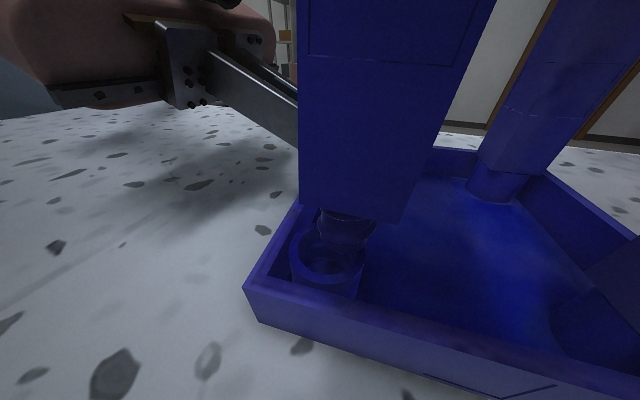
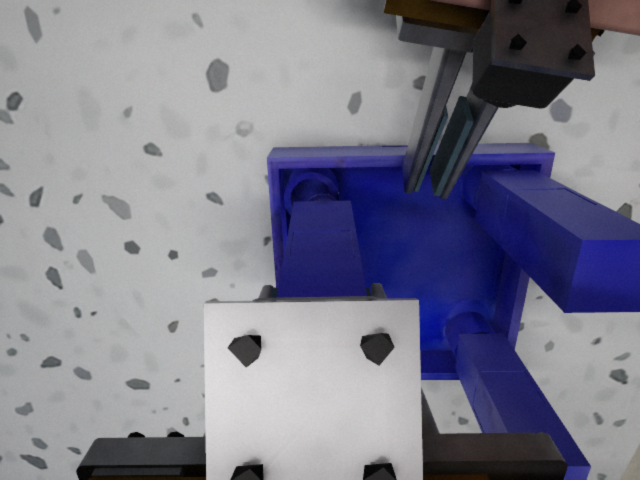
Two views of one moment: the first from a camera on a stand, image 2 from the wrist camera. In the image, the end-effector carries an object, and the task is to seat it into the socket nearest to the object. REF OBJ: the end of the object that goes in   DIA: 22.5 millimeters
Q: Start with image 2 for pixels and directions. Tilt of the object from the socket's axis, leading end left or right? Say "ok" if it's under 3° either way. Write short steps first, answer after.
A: Leading end at (322, 209)
50 mm back along its center line: (322, 248)
If it were straight, that would be at (322, 243)
The difference has a component of 1.1 px right
At about 2.08 px/mm, that's 1.1 / 2.08 = 0.5 mm
Its rear end leans asin(0.5 / 50) = 1° that way, so its leading end points left
Answer: ok
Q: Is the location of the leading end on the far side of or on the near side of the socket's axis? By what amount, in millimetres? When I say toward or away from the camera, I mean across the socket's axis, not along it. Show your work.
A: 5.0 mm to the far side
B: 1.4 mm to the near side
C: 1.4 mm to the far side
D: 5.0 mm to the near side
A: Image 2: leading end at (322, 209), socket at (311, 199)
Image 1: leading end at (343, 235), socket at (326, 247)
Let g be the gap along the axis, d the offset away from image 2's camera, and s the offset to the right in image 2
s ≈ 7.1 mm
In image 2 it looks 5.2 mm out along the axis: 0.3 g + 0.95 d - 0.05 s = 5.2
In image 1 it looks 5.8 mm out along the axis: 0.62 g - 0.22 d + 0.75 s = 5.8
Solving: g = 2.6 mm, d = 5.0 mm
Answer: A
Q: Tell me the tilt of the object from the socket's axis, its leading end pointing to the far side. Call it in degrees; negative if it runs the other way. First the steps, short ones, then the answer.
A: If it were straight, the object would be seen about 19° from end-on
It's seen about 22° from end-on
Its rear end leans 22 - 19 = 3° to the far side, so its leading end points to the near side
Answer: -3
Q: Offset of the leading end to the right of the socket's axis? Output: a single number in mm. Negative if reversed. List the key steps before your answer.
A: Leading end at (322, 209), socket at (311, 199)
Gap along the axis ≈ 2.4 mm
Pushed straight in, it lands at (322, 208)
Its miss has a component of 12.0 px right
Scale that way ≈ 1.68 px/mm
Offset = 12.0 / 1.68 = 7.1 mm
Answer: 7.1
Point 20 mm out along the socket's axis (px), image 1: (328, 212)
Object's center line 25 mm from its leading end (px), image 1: (352, 188)
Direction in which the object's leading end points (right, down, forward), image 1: [-0.06, 0.79, 0.62]
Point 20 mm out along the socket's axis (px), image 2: (310, 210)
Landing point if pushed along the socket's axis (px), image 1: (342, 238)
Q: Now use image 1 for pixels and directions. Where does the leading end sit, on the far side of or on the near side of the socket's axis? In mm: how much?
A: Far side, 5.9 mm
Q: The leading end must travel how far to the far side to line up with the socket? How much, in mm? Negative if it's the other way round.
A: -5.9
